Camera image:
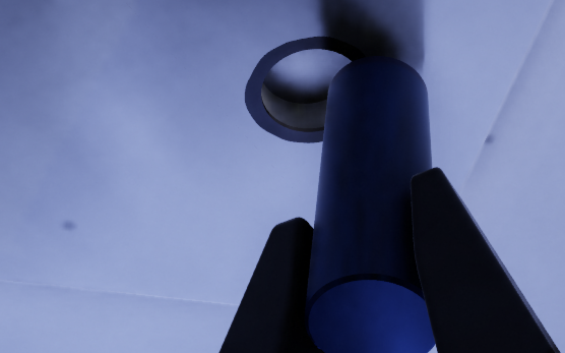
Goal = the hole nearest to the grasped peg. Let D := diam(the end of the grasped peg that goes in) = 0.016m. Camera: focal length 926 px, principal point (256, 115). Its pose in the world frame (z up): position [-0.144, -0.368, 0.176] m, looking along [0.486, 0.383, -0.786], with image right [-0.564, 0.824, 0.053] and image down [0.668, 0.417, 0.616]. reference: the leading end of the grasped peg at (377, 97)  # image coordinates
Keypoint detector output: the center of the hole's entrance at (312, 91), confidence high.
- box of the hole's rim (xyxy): [261, 49, 363, 131]
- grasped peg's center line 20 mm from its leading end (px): (374, 173)
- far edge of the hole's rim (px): (322, 130)
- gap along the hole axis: 5.0 mm
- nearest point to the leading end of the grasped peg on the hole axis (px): (315, 110)
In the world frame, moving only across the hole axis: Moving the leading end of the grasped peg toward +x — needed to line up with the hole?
yes
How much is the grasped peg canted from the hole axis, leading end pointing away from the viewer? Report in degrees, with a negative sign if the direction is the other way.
+6
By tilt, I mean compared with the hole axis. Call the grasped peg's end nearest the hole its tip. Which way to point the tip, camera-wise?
Toward the camera.
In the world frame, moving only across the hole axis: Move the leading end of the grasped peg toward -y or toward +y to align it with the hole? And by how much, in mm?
6.9 mm -y
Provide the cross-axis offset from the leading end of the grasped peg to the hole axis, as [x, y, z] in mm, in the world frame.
[7.4, -6.9, 0.0]
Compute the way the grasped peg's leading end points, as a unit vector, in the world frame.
[-0.05, 0.19, -0.98]
